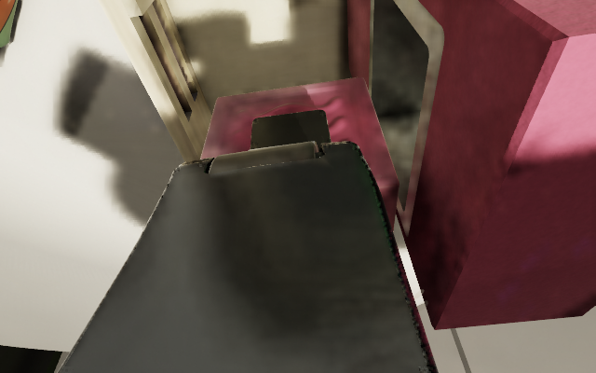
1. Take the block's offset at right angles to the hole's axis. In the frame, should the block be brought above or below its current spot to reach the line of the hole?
Above
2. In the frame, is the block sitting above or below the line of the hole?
Below
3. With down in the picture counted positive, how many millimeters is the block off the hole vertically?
28.1 mm
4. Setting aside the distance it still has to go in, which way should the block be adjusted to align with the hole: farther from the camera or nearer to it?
Nearer
